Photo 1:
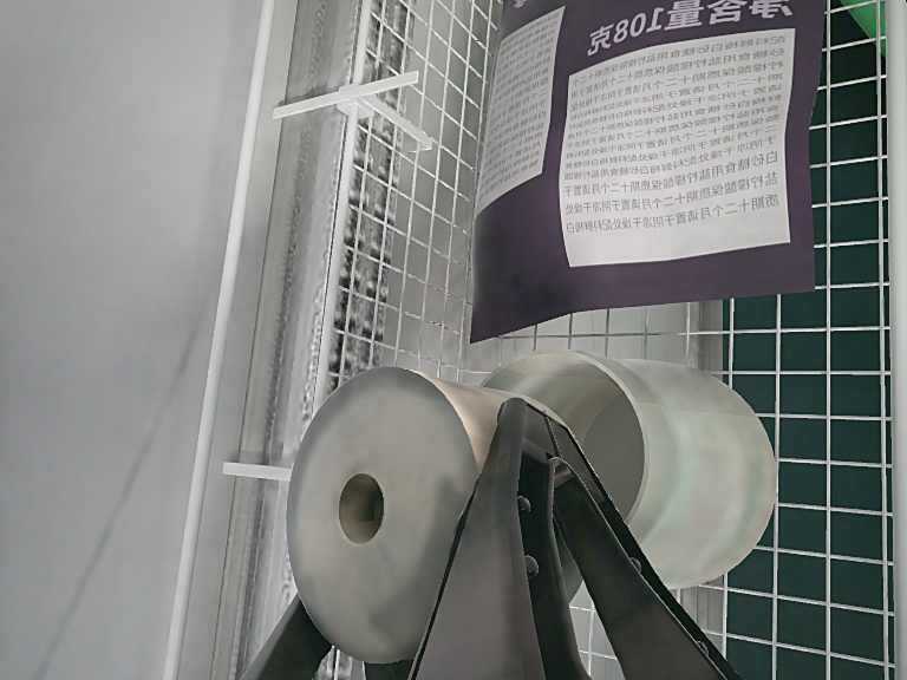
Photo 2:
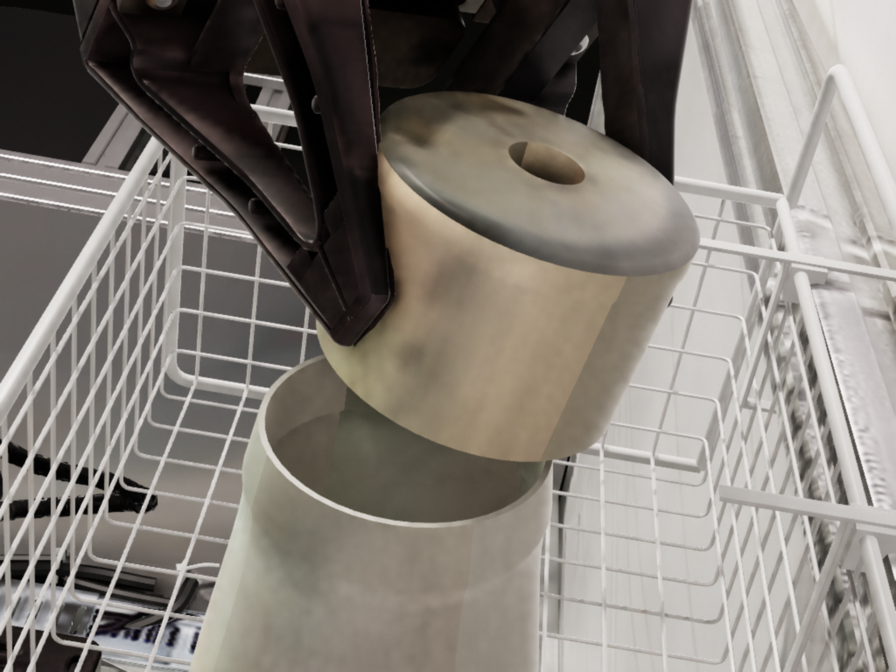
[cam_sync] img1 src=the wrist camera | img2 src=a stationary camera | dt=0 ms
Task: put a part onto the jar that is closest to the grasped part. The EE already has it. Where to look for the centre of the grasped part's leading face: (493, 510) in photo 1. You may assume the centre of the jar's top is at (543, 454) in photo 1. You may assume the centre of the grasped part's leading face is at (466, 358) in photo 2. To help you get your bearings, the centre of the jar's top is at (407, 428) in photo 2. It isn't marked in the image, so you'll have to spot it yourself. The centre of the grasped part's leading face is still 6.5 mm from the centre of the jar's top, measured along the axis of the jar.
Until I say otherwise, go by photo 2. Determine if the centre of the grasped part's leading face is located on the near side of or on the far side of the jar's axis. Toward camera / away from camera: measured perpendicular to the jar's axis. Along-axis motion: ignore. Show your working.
Photo 2: leading end at (466, 358), jar at (407, 428)
Photo 1: leading end at (493, 510), jar at (543, 454)
Let g be the gap along the axis, d the offset away from photo 2's camera, and s the offset to the right in photo 2
s ≈ 7.0 mm
In photo 2 it looks 12.7 mm out along the axis: 0.81 g + 0.59 d - 0.01 s = 12.7
In photo 1 it looks 13.1 mm across the axis (down is positive): 1.0 d + 0.05 s = 13.1
Solving: g = 6.5 mm, d = 12.8 mm
Answer: far side
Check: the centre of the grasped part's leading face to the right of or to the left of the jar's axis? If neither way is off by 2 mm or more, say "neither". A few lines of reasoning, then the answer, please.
Leading end at (466, 358), jar at (407, 428)
Gap along the axis ≈ 6.5 mm
Pushed straight on, it lands at (460, 391)
Its miss has a component of 44.5 px right
Scale that way ≈ 6.32 px/mm
Offset = 44.5 / 6.32 = 7.0 mm
Answer: right
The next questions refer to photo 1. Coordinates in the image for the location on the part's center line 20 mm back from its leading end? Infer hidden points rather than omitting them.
(426, 509)
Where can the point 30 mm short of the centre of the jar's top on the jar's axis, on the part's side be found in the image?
(468, 443)
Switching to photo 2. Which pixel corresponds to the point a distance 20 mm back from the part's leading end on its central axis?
(509, 254)
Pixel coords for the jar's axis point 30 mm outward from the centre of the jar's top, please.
(438, 261)
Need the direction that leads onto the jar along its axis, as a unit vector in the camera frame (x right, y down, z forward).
[-0.16, 0.83, 0.53]
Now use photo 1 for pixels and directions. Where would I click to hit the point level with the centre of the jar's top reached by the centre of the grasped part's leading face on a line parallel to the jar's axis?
(508, 511)
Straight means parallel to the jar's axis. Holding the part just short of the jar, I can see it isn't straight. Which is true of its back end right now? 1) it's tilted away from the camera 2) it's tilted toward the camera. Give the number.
1
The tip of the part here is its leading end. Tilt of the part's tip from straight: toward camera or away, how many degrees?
Toward, 9°
